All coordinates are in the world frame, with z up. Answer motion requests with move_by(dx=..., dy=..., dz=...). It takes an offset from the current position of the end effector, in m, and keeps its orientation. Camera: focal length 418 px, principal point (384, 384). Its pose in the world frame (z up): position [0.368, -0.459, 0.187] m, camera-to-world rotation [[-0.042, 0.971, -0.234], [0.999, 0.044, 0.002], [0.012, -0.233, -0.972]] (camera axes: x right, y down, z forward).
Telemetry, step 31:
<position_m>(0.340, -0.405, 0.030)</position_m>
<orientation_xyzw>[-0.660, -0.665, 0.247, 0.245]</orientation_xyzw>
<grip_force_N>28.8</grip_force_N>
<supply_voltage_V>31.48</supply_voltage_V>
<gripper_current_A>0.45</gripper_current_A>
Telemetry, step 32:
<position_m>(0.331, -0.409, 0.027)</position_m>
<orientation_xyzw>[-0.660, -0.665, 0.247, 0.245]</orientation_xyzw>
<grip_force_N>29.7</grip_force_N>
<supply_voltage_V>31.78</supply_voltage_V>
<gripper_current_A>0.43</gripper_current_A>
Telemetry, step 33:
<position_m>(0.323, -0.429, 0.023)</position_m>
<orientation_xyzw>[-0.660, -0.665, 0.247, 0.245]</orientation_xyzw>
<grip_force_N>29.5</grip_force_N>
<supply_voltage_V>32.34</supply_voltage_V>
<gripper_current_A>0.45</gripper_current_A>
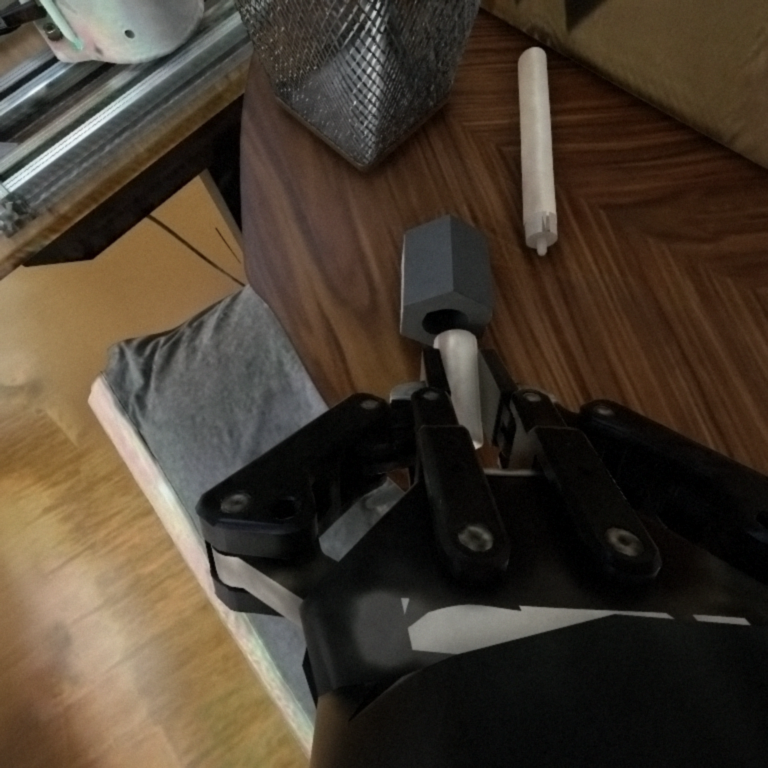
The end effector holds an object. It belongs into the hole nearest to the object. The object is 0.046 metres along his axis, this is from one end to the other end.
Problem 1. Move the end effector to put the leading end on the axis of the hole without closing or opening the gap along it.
move_by(dx=-0.002, dy=-0.005, dz=0.008)

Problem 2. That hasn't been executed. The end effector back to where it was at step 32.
move_by(dx=0.008, dy=0.020, dz=0.004)
